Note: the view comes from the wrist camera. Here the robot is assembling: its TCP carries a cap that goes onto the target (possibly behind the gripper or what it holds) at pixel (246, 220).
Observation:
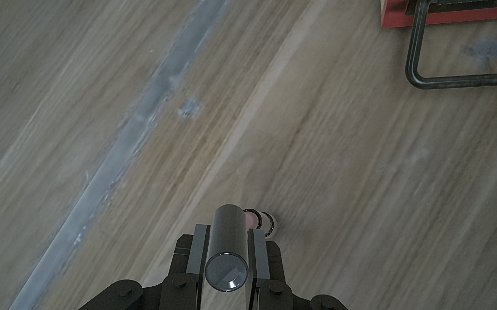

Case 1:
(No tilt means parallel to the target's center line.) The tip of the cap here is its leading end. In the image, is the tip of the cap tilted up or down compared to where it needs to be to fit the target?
up
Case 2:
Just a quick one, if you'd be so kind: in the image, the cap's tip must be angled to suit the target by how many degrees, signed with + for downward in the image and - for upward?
+25°
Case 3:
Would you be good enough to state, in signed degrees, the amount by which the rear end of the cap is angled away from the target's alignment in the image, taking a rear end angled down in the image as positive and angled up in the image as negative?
+25°
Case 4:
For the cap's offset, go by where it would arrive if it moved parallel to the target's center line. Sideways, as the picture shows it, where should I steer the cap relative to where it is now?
Further right
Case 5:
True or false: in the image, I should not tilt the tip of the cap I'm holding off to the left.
True
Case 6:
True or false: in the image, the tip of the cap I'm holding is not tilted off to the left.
False
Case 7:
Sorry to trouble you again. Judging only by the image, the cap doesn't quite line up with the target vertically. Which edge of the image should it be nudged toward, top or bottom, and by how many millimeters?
Top, 1.3 mm
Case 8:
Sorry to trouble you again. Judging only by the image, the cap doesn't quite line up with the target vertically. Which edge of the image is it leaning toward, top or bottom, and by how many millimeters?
Bottom, 1.3 mm
